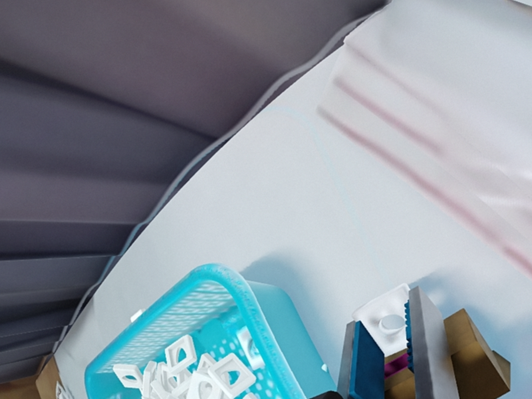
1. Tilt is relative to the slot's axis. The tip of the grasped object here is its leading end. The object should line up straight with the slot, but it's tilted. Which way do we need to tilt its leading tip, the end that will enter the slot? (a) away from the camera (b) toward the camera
a
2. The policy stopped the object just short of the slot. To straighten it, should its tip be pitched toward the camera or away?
Its tip should be pitched away from the camera.
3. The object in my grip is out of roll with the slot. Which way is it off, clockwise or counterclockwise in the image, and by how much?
Clockwise, by 14°.
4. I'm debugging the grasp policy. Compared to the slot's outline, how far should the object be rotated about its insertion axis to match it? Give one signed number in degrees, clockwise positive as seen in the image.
-14°
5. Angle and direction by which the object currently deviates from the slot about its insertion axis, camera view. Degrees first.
14° clockwise
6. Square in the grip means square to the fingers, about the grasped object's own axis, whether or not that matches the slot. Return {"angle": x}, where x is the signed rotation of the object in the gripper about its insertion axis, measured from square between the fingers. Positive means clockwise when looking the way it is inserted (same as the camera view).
{"angle": 5}
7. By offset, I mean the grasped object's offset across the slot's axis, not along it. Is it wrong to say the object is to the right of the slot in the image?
No
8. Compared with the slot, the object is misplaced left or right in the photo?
Right
